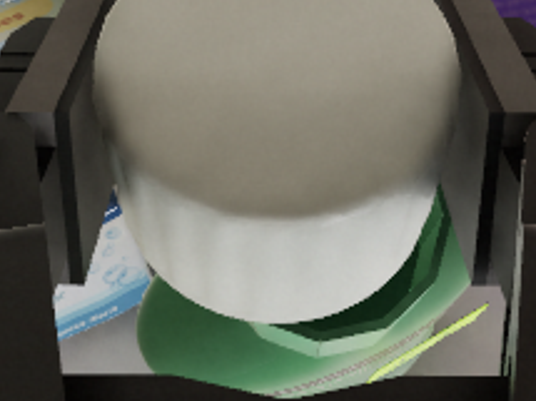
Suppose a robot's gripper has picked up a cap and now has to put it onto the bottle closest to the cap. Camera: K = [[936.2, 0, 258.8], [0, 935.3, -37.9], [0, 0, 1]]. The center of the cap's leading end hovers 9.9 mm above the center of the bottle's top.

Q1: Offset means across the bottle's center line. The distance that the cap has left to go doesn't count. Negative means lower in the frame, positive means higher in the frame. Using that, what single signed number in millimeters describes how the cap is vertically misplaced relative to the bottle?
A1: +2.7 mm

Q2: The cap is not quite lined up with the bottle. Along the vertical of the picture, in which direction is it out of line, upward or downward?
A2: Upward

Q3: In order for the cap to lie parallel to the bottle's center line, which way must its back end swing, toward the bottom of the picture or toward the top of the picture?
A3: down

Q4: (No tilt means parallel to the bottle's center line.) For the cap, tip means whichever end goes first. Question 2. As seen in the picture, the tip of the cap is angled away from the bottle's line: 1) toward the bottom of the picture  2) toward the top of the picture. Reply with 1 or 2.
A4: 1

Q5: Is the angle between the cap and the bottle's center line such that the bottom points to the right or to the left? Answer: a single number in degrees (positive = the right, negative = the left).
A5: -2

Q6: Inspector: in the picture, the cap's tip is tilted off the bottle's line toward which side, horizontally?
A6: Left

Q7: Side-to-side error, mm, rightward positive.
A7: -7.2 mm

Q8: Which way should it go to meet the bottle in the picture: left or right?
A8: Right

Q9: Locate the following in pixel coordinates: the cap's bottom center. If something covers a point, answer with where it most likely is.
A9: (274, 174)

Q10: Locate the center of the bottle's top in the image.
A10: (325, 208)

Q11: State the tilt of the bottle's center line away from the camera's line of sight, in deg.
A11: 12

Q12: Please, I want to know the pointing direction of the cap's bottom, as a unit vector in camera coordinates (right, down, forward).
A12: [0.00, 0.59, 0.81]

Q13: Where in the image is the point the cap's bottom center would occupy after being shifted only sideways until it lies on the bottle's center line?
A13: (326, 193)

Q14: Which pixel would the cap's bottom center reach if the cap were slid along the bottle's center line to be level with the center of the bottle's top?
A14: (276, 190)
